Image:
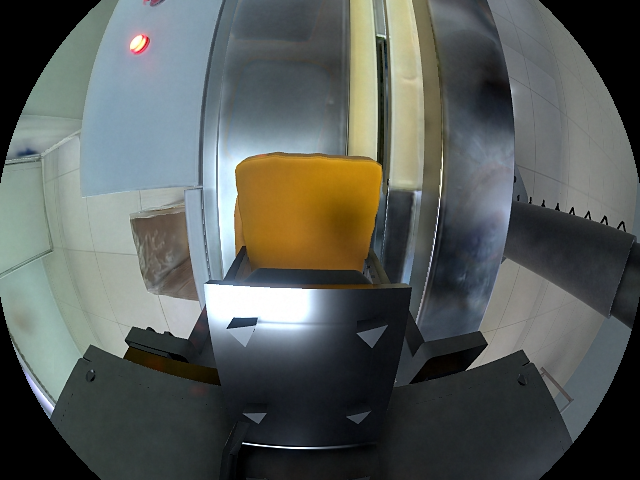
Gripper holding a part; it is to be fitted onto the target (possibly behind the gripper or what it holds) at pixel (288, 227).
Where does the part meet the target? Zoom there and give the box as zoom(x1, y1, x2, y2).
zoom(220, 80, 460, 320)
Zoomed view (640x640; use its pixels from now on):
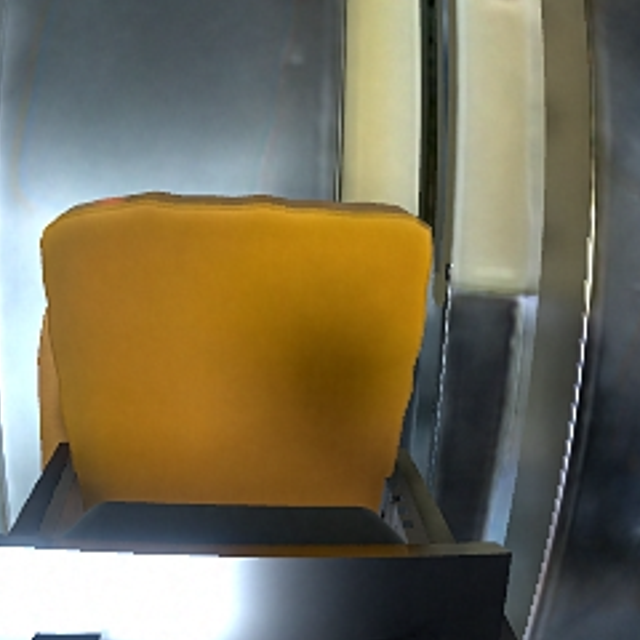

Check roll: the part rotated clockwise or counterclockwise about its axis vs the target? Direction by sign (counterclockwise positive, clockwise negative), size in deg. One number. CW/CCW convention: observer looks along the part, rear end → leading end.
1

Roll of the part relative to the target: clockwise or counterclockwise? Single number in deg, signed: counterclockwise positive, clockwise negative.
1

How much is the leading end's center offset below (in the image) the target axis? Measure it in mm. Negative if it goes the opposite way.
-5.0

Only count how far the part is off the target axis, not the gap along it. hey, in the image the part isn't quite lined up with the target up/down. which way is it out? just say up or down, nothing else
up

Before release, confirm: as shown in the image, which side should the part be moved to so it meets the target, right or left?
Left

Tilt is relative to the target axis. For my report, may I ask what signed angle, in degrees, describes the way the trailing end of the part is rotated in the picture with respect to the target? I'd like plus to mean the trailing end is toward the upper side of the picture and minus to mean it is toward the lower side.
-15°

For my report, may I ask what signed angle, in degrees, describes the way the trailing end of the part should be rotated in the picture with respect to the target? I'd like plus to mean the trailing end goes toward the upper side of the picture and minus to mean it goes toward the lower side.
+15°

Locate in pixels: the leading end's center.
(232, 390)

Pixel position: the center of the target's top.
(181, 392)

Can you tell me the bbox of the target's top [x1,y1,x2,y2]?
[35, 205, 346, 563]

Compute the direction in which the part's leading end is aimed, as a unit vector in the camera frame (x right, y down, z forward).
[-0.04, -0.51, 0.86]

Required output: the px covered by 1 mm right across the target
4.0

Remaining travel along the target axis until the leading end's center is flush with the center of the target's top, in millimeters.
Can't tell exactly when looking along the axis: probably 17 to 33 mm. A side view would help.

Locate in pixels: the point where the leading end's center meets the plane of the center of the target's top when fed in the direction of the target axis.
(234, 371)
